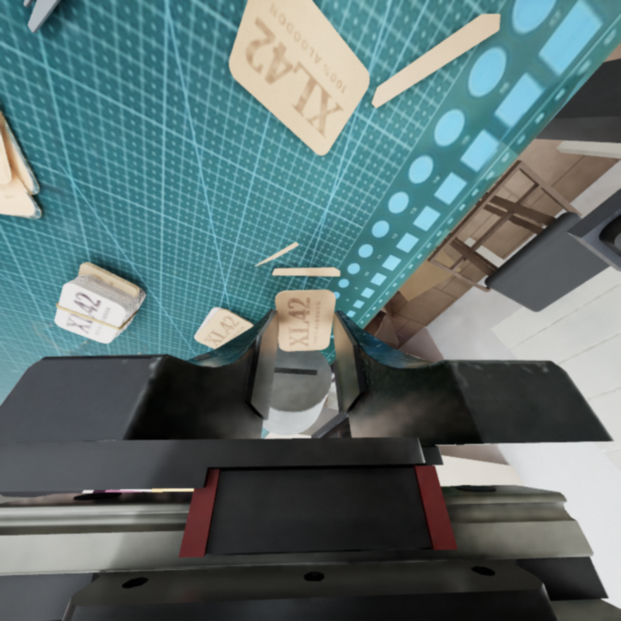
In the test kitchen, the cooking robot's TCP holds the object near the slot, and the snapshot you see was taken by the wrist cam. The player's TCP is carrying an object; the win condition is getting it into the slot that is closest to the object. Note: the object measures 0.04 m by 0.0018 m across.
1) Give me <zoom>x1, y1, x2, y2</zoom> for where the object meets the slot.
<zoom>230, 260, 360, 390</zoom>
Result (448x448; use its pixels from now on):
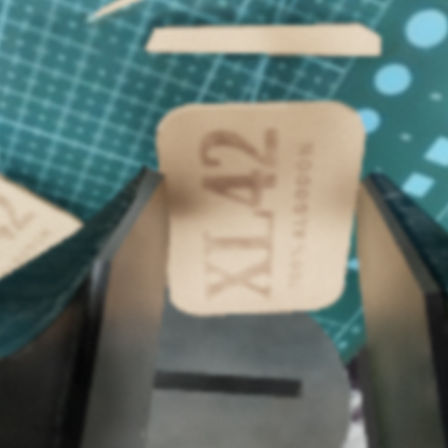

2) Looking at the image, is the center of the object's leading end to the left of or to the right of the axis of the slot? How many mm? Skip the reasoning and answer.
Right, 6.5 mm

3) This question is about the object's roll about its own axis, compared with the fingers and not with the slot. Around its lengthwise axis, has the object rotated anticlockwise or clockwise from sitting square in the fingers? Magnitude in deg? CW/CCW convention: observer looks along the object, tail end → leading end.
Anticlockwise, 3.7 degrees

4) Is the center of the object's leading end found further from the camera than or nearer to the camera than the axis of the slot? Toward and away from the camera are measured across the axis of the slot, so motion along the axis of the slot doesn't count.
Further

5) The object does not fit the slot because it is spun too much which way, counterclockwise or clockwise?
counterclockwise

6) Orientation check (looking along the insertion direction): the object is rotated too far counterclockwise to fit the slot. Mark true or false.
True

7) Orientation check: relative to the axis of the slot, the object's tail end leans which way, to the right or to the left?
Left

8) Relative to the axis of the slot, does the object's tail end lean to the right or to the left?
Left
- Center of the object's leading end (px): [256, 309]
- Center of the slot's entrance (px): [214, 383]
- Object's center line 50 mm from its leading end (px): [261, 143]
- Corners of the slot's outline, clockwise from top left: [124, 368], [302, 380], [303, 398], [122, 386]
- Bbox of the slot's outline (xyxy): [122, 368, 303, 398]
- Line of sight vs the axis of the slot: 33.2 degrees
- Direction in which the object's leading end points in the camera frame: [-0.04, 0.76, 0.65]
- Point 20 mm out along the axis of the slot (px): [223, 332]
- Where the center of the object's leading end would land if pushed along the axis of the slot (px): [247, 351]
